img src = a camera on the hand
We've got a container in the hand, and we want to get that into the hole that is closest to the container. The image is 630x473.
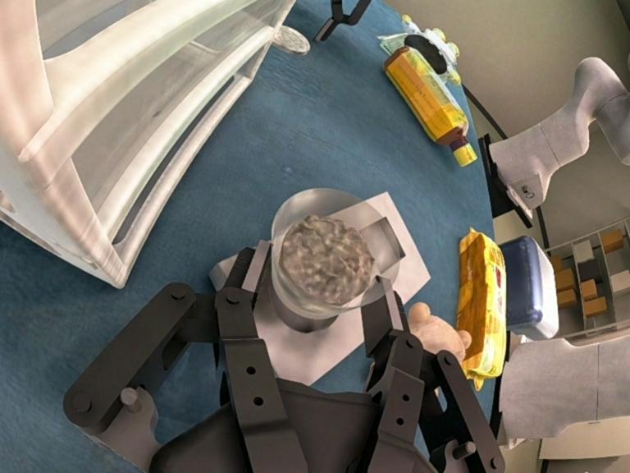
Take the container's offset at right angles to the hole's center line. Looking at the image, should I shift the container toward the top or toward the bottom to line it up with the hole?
Shift it toward the bottom of the image.
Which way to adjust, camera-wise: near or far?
Far.
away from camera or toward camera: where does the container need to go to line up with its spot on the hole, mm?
away from camera, 1.8 mm
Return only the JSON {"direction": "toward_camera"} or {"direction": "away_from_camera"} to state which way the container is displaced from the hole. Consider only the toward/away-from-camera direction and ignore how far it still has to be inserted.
{"direction": "toward_camera"}
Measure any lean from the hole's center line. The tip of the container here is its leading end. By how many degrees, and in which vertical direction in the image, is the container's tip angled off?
15° down
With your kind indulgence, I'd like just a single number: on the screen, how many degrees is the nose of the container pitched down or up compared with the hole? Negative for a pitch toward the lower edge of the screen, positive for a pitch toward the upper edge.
-15°
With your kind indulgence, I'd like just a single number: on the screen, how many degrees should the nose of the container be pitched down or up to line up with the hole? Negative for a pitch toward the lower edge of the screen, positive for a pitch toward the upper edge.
+15°
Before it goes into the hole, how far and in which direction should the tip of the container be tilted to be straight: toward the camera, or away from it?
8° toward the camera
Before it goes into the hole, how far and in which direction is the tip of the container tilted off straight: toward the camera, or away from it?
8° away from the camera
